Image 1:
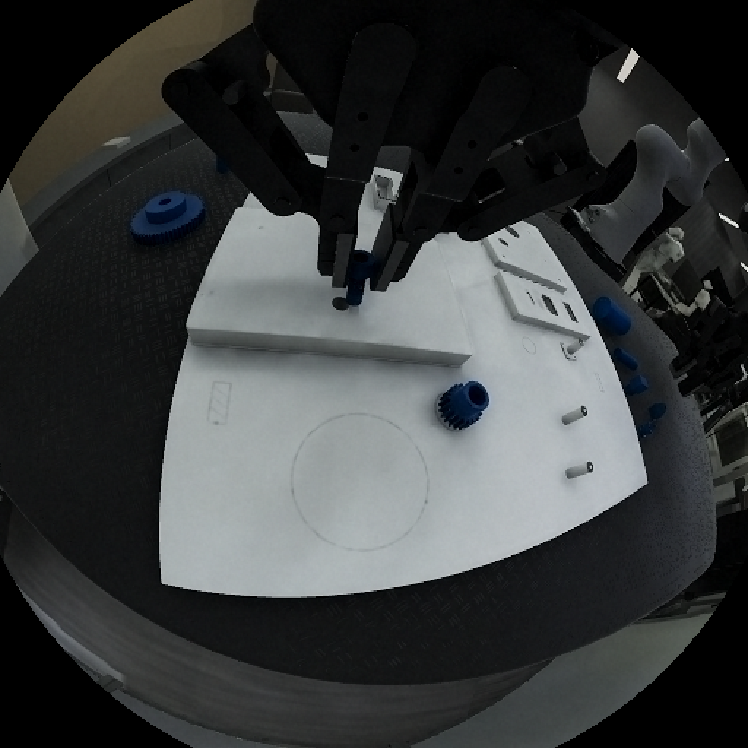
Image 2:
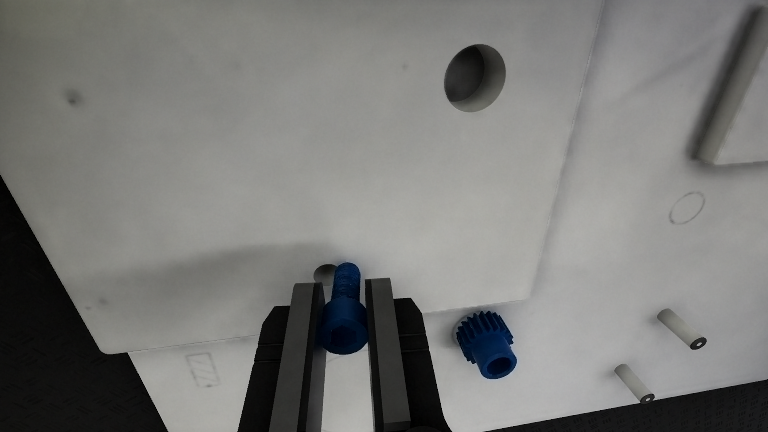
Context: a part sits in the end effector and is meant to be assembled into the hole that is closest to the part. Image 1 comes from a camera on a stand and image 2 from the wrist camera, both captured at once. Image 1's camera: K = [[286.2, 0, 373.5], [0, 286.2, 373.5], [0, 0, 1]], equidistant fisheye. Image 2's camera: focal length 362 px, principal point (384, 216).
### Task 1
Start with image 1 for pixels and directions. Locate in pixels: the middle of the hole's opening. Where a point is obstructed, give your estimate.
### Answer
(340, 303)

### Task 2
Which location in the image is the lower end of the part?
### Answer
(353, 301)

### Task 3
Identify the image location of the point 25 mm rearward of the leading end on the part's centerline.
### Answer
(360, 263)

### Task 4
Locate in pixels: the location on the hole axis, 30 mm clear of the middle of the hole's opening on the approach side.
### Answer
(355, 259)

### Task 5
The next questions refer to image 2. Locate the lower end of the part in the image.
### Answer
(347, 273)

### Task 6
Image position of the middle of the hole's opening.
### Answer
(327, 275)

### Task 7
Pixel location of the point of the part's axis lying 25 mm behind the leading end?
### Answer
(344, 329)

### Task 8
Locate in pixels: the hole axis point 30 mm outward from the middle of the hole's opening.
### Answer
(331, 349)

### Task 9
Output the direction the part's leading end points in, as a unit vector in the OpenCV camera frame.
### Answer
[-0.05, -0.45, 0.89]

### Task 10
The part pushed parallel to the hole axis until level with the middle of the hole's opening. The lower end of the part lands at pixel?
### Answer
(347, 270)

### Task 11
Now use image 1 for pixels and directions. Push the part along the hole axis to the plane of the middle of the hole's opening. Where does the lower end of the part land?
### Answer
(353, 303)

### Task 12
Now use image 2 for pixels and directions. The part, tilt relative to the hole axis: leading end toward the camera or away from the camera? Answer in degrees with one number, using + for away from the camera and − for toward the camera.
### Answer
+2.3

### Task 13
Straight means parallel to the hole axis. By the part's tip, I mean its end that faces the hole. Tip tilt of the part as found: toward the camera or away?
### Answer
As found, the tip is tilted 2.3° away from the camera.

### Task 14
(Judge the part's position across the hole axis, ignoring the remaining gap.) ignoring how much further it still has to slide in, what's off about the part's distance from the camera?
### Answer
it's too close

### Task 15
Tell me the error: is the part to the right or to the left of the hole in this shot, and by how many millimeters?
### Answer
To the right, 6.5 millimeters

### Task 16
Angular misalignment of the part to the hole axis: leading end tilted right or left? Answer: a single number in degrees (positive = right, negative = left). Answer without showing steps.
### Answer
+6.8

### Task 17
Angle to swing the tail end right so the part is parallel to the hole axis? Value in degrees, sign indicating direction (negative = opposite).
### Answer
+6.8
